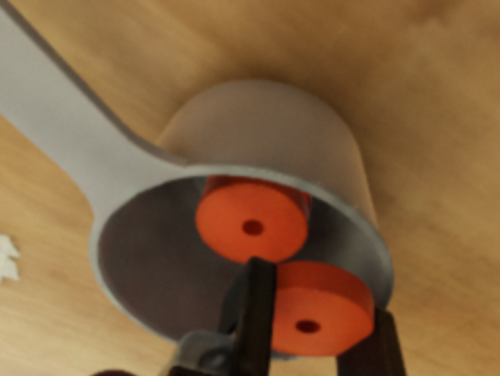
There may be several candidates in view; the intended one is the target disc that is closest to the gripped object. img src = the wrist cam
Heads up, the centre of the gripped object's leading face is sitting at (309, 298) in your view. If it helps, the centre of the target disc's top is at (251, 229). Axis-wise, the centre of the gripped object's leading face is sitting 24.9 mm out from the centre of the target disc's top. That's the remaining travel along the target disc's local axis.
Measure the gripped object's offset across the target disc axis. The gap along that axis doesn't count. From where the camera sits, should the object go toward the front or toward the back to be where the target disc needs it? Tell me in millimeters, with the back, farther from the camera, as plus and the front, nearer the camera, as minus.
-1.7 mm
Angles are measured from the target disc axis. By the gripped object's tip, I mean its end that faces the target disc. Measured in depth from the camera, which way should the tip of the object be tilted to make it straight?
Away from the camera
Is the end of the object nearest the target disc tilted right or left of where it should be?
right
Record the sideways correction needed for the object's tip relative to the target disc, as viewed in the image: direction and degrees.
Left, 2°
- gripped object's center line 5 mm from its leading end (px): (307, 312)
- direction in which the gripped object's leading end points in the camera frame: [0.10, -0.76, 0.64]
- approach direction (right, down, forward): [0.06, -0.73, 0.68]
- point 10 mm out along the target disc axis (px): (247, 251)
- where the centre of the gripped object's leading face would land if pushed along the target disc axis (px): (311, 239)
